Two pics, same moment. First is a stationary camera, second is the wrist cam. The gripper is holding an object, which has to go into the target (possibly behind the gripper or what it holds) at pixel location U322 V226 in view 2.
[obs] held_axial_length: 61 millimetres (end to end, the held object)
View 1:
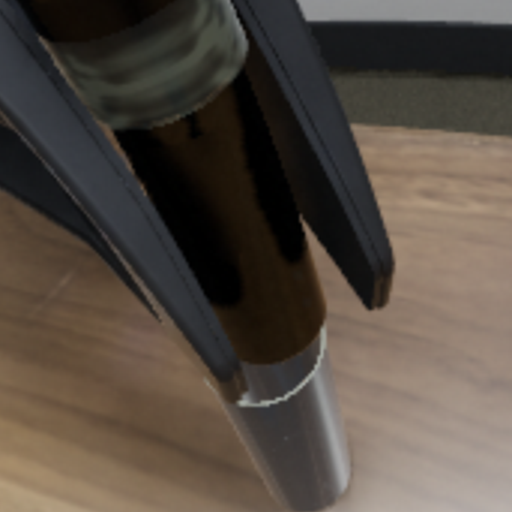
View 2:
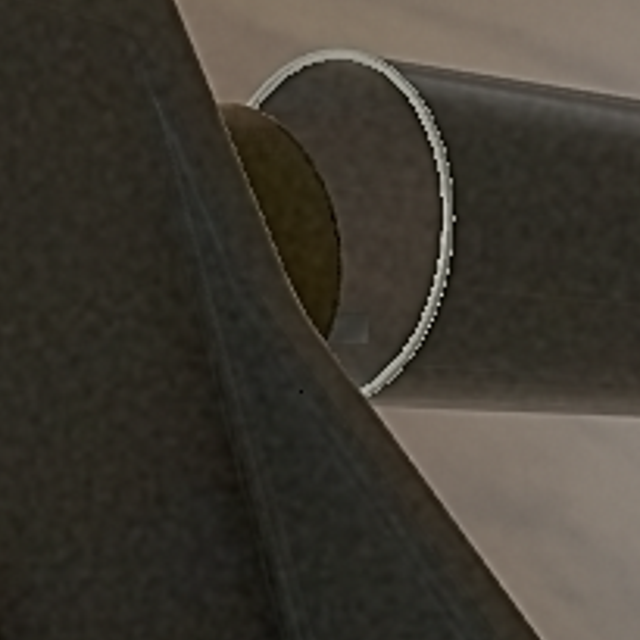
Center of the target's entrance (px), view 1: [260, 341]
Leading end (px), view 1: [271, 317]
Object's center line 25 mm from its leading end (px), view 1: [217, 185]
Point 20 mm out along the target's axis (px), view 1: [228, 266]
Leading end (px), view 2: [237, 252]
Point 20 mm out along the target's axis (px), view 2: [16, 196]
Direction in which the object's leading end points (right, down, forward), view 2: [0.73, 0.00, 0.68]
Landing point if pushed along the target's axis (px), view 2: [291, 257]
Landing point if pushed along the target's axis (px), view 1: [276, 330]
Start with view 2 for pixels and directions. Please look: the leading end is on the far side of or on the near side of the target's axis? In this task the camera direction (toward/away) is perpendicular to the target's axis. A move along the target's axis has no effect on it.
Far side
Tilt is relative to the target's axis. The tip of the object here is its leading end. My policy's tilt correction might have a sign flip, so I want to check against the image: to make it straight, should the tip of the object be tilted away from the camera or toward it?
The tip should be tilted toward the camera.
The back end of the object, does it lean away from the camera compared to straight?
No
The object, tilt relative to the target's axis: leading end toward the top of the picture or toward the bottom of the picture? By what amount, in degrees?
9 degrees up
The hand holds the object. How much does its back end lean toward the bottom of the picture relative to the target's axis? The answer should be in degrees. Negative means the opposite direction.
9
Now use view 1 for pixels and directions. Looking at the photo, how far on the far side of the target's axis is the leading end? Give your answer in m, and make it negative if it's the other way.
0.0006
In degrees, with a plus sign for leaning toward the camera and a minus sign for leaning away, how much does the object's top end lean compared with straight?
-10°
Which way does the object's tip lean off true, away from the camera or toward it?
Toward
